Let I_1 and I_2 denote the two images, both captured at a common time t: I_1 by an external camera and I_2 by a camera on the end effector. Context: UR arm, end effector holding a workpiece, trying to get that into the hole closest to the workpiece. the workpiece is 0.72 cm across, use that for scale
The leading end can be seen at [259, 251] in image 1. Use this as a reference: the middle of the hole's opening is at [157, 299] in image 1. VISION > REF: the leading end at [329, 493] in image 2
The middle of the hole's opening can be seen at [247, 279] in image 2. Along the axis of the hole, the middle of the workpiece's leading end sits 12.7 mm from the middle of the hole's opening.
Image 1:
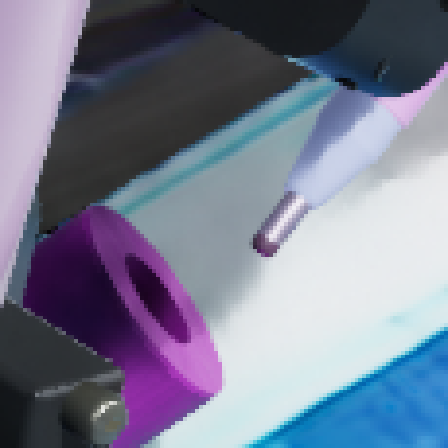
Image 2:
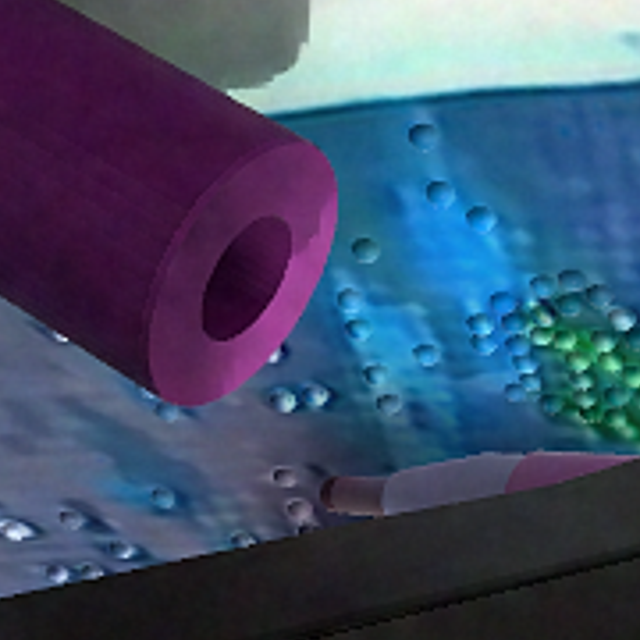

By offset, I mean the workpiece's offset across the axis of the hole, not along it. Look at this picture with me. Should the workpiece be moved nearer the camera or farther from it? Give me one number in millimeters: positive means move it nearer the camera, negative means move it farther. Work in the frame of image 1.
-9 mm
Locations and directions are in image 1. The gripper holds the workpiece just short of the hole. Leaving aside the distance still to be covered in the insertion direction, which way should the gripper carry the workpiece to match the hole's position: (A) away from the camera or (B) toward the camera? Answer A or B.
A
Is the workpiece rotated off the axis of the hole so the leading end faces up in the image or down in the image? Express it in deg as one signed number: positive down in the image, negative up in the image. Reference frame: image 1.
18.3
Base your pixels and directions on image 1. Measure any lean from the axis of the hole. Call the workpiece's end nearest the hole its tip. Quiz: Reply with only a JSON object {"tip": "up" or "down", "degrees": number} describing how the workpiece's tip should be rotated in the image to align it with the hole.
{"tip": "up", "degrees": 18.3}
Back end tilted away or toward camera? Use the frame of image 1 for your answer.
away
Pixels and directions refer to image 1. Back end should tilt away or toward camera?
toward
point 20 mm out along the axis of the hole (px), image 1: [338, 176]
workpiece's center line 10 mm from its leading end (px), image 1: [328, 162]
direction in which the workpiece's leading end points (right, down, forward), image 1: [-0.59, 0.78, -0.18]
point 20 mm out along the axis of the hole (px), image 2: [484, 421]
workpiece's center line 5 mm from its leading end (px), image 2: [387, 497]
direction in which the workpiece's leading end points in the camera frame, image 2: [-0.80, -0.08, 0.59]
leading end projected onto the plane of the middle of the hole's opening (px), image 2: [187, 402]
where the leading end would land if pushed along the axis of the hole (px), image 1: [144, 329]
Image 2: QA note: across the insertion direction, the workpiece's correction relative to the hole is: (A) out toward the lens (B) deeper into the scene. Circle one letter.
A
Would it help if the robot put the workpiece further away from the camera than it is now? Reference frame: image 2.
No
